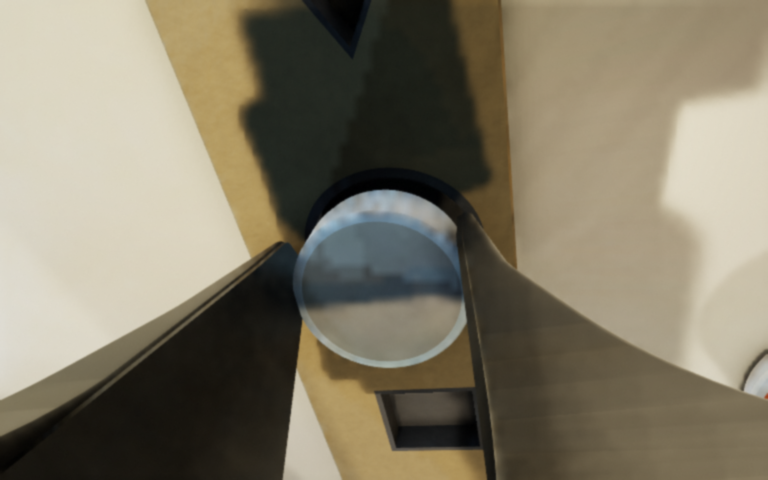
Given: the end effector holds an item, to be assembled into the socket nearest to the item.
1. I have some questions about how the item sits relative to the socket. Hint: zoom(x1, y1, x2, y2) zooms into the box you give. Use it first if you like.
zoom(240, 70, 540, 370)
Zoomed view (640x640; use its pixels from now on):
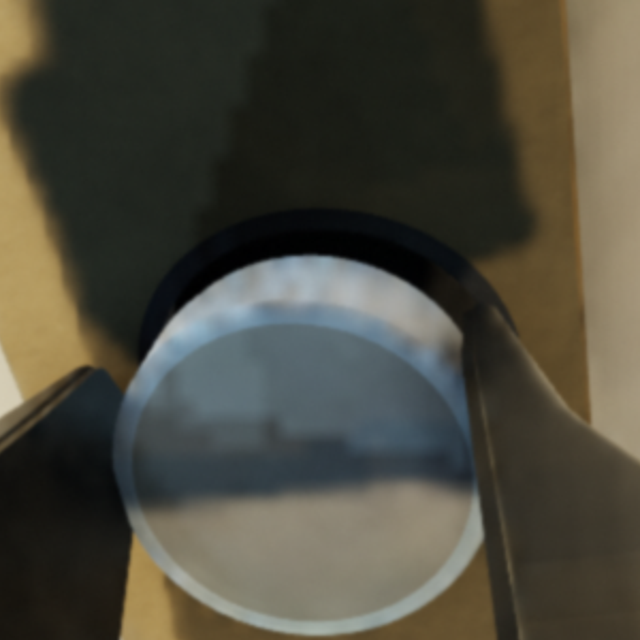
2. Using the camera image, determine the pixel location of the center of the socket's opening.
(328, 379)
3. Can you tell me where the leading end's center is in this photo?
(316, 416)
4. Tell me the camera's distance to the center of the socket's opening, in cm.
14.0 cm
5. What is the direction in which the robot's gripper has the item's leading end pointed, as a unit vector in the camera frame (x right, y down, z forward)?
[0.13, -0.42, 0.90]
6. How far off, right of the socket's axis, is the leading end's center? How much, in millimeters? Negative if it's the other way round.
-0.7
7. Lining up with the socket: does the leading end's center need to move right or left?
Right
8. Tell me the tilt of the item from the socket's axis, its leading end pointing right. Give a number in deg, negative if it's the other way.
+3
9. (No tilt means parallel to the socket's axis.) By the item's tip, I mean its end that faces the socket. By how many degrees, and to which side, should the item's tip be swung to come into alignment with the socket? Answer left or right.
3 degrees, left
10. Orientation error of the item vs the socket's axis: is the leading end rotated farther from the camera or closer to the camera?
Farther
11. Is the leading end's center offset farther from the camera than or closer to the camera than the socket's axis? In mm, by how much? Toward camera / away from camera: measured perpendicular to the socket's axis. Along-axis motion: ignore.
Closer, 2.7 mm
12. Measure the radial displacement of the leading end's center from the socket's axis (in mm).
2.7 mm
